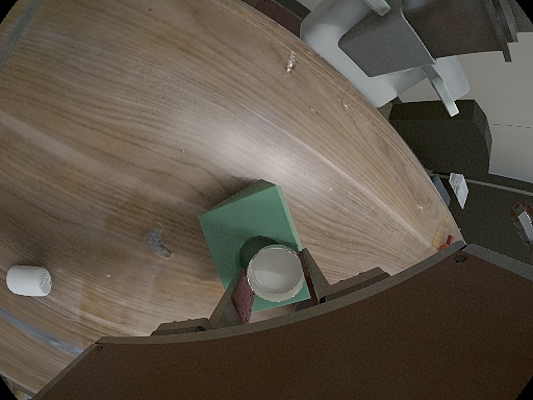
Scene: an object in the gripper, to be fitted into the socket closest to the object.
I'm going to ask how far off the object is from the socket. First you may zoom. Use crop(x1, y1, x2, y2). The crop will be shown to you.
crop(220, 150, 380, 310)
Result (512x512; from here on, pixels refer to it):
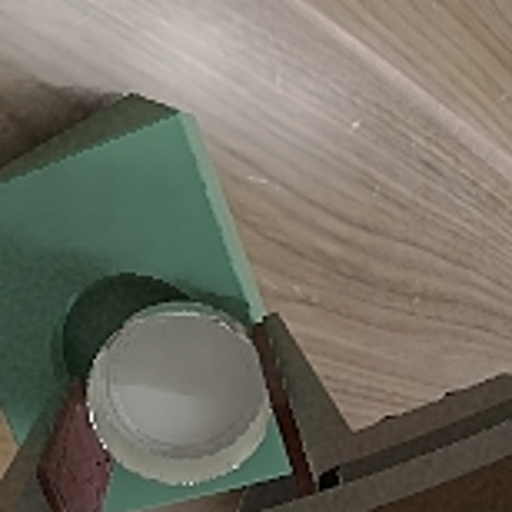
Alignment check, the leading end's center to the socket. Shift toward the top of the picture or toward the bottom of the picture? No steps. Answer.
Up
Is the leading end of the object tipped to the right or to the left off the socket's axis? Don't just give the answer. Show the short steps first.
Leading end at (181, 382)
10 mm back along its center line: (179, 396)
If it were straight, that would be at (173, 396)
The difference has a component of 6.1 px to the right
At about 4.67 px/mm, that's 6.1 / 4.67 = 1.3 mm
Its back end leans asin(1.3 / 10) = 7° that way, so its leading end points to the left
=> Left
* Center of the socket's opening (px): (132, 359)
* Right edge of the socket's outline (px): (219, 364)
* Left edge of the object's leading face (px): (98, 379)
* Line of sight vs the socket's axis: 22 degrees
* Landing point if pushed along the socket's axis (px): (185, 375)
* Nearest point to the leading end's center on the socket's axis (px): (126, 365)
